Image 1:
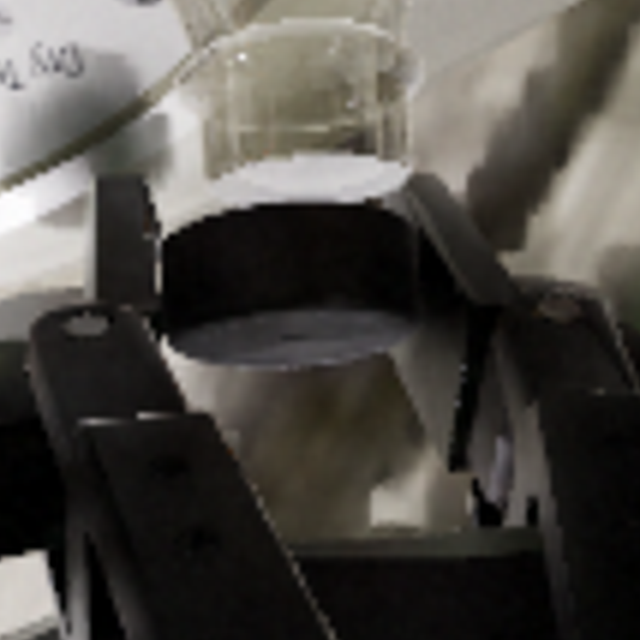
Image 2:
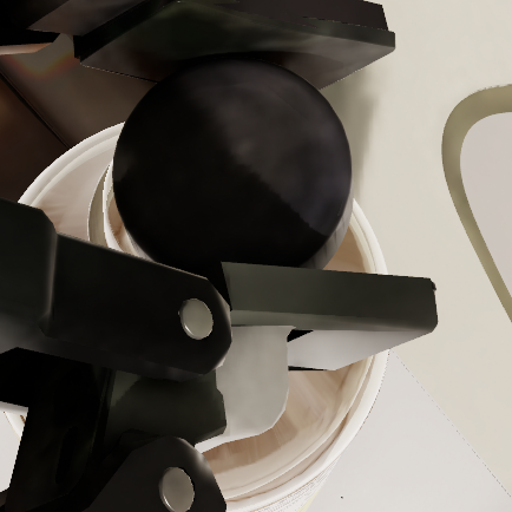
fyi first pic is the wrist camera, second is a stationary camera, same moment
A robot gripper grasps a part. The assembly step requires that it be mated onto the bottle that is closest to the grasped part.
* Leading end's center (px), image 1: (286, 244)
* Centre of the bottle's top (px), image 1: (309, 184)
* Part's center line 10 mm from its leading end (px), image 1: (292, 326)
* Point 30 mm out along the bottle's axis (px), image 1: (328, 447)
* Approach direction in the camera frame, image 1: [-0.04, -0.95, 0.30]
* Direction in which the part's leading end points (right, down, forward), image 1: [-0.02, -0.92, 0.40]
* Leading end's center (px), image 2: (236, 193)
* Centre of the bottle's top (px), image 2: (194, 195)
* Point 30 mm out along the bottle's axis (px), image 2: (199, 115)
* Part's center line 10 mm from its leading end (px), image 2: (231, 171)
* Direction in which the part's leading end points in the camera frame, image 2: [0.07, 0.21, 0.97]
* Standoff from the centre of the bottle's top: 5.8 mm
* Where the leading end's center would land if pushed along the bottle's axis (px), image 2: (235, 206)
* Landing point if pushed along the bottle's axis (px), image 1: (283, 196)
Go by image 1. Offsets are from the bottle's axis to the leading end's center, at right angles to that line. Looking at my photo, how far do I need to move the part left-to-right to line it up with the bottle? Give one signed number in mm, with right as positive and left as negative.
+3.1 mm
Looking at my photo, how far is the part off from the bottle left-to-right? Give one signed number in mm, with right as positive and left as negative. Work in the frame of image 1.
-3.1 mm
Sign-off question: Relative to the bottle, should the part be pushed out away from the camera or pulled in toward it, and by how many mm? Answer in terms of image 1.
In toward the camera, 4.6 mm
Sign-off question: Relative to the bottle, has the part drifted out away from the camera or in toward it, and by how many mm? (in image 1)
Out away from the camera, 4.6 mm
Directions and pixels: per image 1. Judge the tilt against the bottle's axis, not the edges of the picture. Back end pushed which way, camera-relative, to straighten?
Away from the camera.
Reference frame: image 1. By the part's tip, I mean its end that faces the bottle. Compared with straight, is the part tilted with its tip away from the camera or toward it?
It's tilted with its tip away from the camera.
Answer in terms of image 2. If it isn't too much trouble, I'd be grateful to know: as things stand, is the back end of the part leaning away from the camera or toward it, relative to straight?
Toward
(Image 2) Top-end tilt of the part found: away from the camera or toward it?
The top end is tilted 3° toward the camera.
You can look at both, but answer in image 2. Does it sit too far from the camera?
No.
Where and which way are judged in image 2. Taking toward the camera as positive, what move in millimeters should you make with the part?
-1.0 mm
